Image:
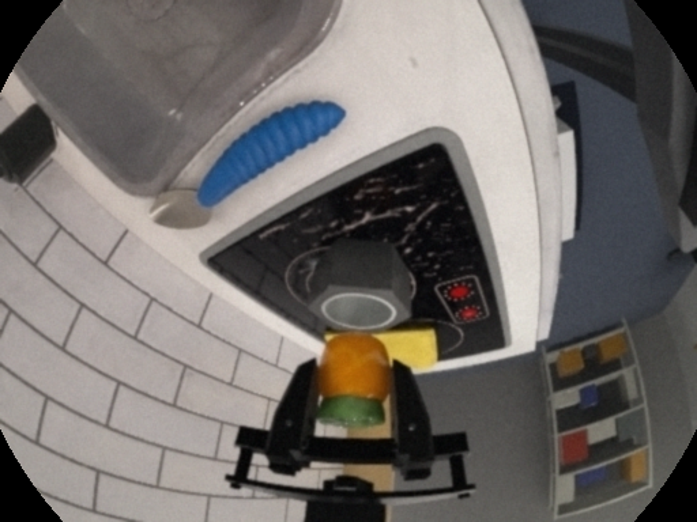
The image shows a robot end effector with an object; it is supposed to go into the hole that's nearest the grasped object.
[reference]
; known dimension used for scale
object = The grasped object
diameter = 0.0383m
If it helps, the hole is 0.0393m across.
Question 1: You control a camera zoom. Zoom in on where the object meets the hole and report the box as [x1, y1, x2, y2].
[220, 270, 450, 500]
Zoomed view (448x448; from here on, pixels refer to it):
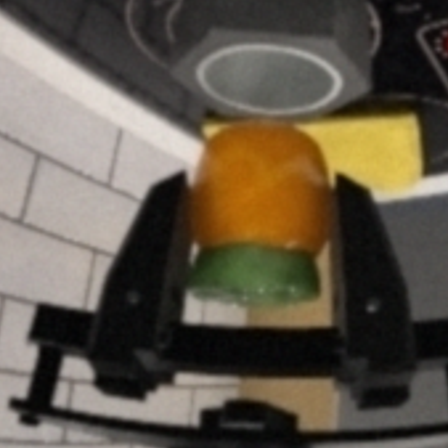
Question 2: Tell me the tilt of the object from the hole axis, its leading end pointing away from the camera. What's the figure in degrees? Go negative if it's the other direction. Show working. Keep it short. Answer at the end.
If it were straight, the object would be seen about 69° from end-on
It's seen about 63° from end-on
Its tail end leans 69 - 63 = 6° towards the camera, so its leading end points away from the camera
Answer: 6
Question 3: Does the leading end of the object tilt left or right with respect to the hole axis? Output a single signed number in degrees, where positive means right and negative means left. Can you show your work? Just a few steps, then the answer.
Leading end at x=264, y=141
30 mm back along its center line: x=258, y=240
If it were straight, that would be at x=255, y=242
The difference has a component of 3.0 px right
At about 3.79 px/mm, that's 3.0 / 3.79 = 0.8 mm
Its tail end leans asin(0.8 / 30) = 2° that way, so its leading end points left
Answer: -2
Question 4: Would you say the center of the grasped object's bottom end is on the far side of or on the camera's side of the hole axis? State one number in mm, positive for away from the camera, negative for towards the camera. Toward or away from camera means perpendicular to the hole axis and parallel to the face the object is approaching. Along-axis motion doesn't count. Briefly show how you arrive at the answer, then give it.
Leading end at x=264, y=141, hole at x=268, y=83
Gap along the axis ≈ 17.9 mm
Pushed straight in, it lands at x=269, y=87
Its miss has a component of 4.4 px away from the camera
Scale that way ≈ 1.52 px/mm
Offset = 4.4 / 1.52 = 2.9 mm
Answer: 2.9
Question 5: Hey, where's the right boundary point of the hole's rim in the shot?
x=334, y=87
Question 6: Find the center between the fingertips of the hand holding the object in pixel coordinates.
x=261, y=197
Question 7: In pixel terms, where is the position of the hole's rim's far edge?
x=266, y=110
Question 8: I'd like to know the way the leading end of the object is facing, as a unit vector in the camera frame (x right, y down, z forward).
[0.07, -0.71, 0.70]
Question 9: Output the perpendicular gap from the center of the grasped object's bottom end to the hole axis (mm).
2.9
